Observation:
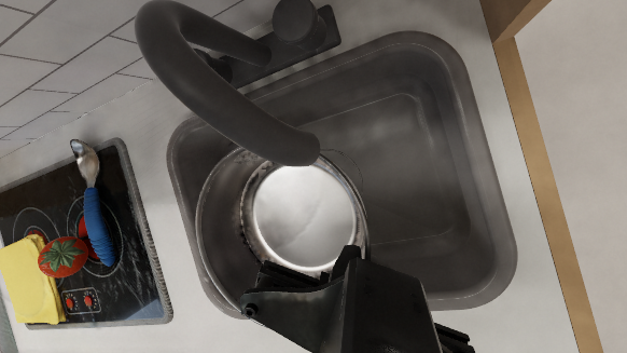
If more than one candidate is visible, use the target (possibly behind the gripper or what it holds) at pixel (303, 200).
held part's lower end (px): (301, 216)
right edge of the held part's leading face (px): (358, 223)
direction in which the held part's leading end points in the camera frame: [0.37, -0.10, 0.92]
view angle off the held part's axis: 28°
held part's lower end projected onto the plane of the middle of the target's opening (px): (301, 216)
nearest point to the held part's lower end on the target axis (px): (302, 200)
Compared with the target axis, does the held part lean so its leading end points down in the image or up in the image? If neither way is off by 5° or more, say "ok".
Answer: ok
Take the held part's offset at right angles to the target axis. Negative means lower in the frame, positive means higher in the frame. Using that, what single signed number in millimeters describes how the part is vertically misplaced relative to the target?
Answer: -12.6 mm
